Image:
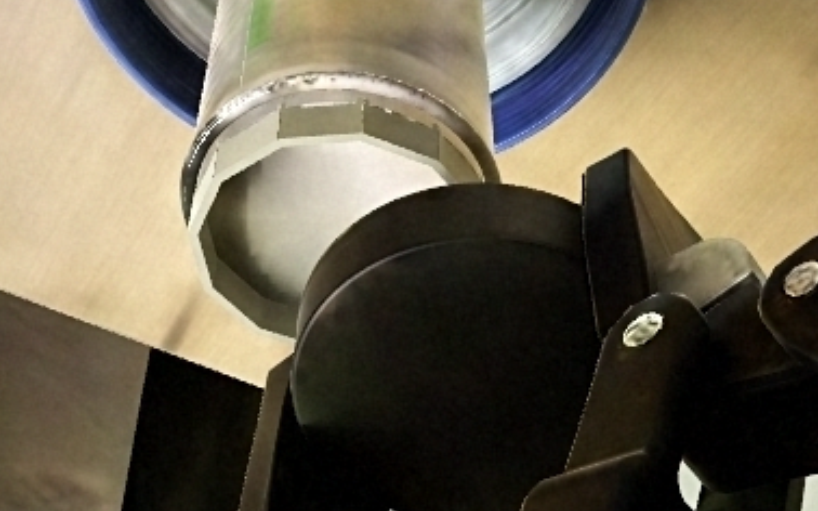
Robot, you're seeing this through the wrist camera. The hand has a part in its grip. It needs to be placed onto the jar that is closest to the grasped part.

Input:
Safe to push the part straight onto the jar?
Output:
No. Swing the part's tail end 8 deg away from the viewer, pivoting on its leading end. Shift the part 20.0 mm to the left and 2.8 mm away from the viewer. Then slide it straight on.
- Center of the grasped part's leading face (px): [482, 337]
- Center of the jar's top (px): [340, 252]
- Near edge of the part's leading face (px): [488, 180]
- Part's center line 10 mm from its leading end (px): [483, 383]
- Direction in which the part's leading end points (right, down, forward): [-0.05, -0.61, 0.79]
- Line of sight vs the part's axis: 38 deg
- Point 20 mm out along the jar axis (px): [335, 350]
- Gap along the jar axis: 20.3 mm
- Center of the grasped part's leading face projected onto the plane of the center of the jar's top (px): [476, 238]
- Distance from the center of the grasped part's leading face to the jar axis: 20.2 mm
